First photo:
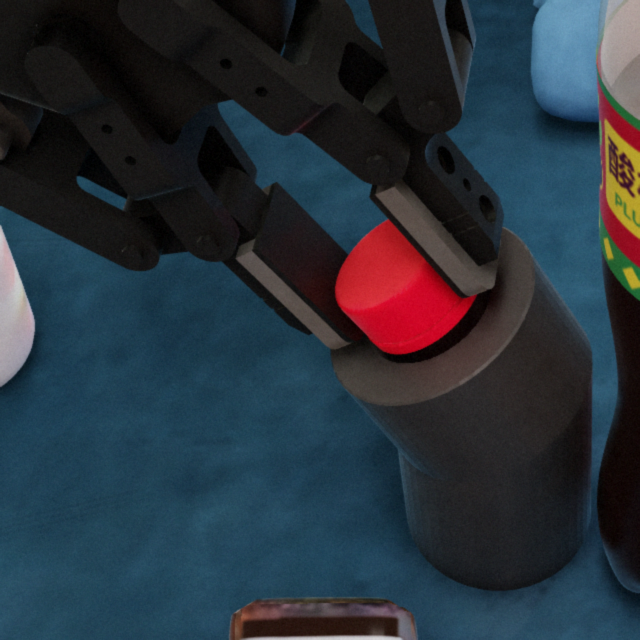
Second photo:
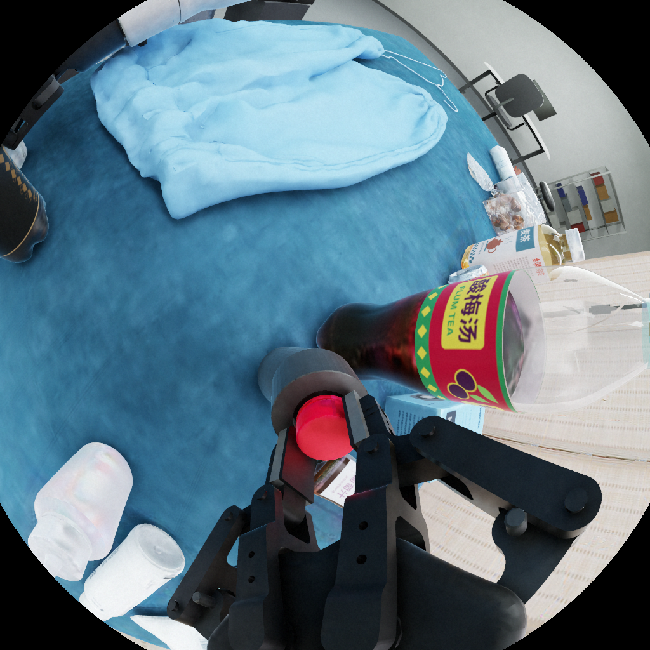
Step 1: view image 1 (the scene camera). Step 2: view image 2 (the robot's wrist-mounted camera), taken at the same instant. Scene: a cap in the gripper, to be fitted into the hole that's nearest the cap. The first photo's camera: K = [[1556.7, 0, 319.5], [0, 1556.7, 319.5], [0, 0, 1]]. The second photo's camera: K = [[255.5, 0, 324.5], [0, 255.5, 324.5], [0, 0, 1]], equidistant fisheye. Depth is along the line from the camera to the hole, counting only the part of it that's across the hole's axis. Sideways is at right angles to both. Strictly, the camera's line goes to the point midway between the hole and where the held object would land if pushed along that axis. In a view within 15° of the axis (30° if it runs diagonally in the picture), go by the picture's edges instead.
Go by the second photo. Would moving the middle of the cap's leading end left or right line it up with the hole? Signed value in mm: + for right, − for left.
-1.5

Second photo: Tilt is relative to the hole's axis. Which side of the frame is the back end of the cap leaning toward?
Left

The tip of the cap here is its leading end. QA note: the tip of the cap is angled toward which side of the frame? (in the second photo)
Right
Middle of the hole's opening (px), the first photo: x=428, y=308
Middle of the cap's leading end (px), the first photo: x=426, y=301
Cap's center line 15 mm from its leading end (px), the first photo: x=389, y=262
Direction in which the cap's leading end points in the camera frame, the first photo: [0.61, 0.60, 0.52]
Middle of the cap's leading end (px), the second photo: x=326, y=419
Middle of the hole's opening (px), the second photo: x=322, y=416
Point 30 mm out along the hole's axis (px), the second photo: x=334, y=454
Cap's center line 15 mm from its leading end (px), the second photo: x=328, y=438
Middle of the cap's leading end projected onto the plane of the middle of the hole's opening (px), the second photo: x=325, y=416
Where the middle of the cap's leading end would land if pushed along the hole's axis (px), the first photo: x=433, y=310
